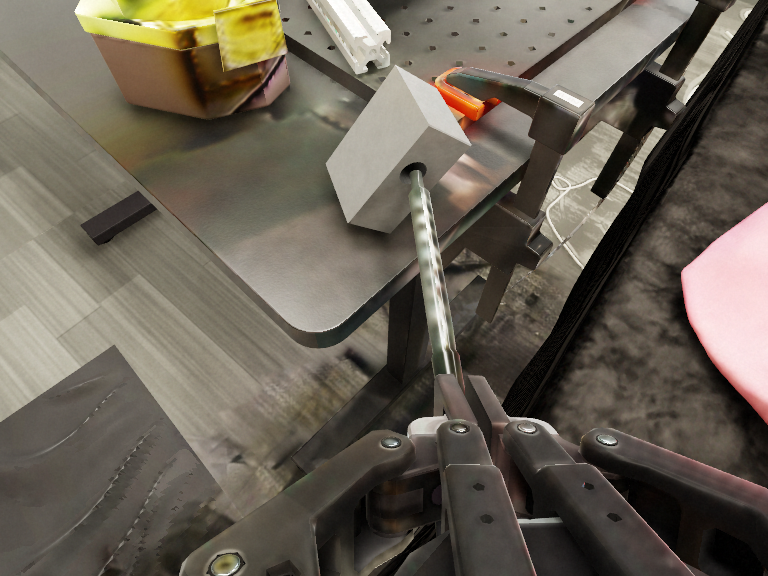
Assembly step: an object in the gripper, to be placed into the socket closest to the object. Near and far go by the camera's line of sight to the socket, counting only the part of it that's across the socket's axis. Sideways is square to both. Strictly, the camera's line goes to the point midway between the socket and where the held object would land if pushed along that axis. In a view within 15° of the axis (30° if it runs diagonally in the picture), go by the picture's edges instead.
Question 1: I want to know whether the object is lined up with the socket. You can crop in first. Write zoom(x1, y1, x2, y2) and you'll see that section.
zoom(360, 140, 460, 240)
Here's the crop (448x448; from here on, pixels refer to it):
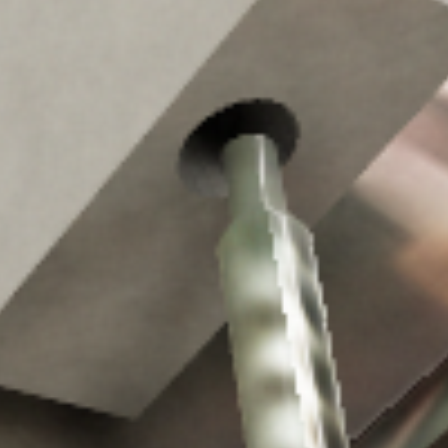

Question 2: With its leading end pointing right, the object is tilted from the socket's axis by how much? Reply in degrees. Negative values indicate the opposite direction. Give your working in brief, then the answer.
Leading end at (249, 153)
30 mm back along its center line: (284, 374)
If it were straight, that would be at (350, 356)
The difference has a component of 67.2 px left
At about 9.89 px/mm, that's 67.2 / 9.89 = 6.8 mm
Its rear end leans asin(6.8 / 30) = 13° that way, so its leading end points right
Answer: +13

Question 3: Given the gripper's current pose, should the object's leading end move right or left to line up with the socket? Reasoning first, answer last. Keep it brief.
Leading end at (249, 153), socket at (238, 149)
Gap along the axis ≈ 0.9 mm
Pushed straight in, it lands at (246, 147)
Its miss has a component of 8.3 px right
Scale that way ≈ 9.27 px/mm
Offset = 8.3 / 9.27 = 0.9 mm
Answer: left

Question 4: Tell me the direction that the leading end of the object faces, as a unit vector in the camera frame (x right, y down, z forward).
[-0.09, -0.87, 0.48]
